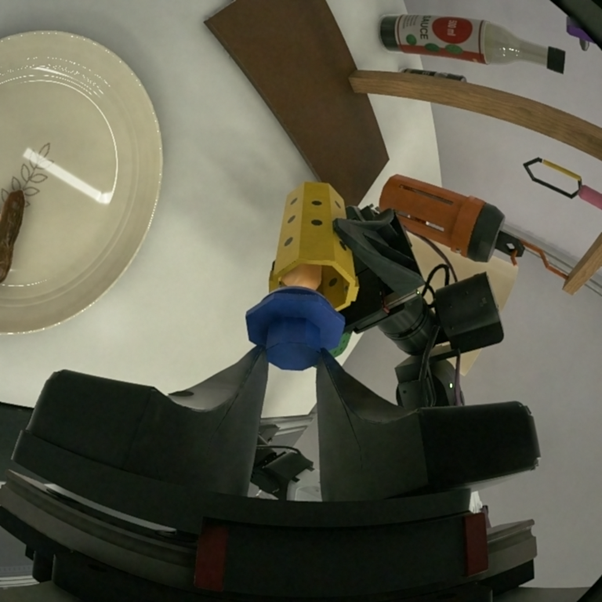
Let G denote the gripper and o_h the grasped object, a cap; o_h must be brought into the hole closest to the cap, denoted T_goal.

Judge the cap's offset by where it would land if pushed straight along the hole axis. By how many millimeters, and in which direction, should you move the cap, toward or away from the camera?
6 mm away from the camera
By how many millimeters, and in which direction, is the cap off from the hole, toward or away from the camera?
6 mm toward the camera
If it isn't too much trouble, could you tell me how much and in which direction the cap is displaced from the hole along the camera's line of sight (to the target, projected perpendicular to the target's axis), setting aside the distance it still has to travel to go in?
6 mm toward the camera
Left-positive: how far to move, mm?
-9 mm
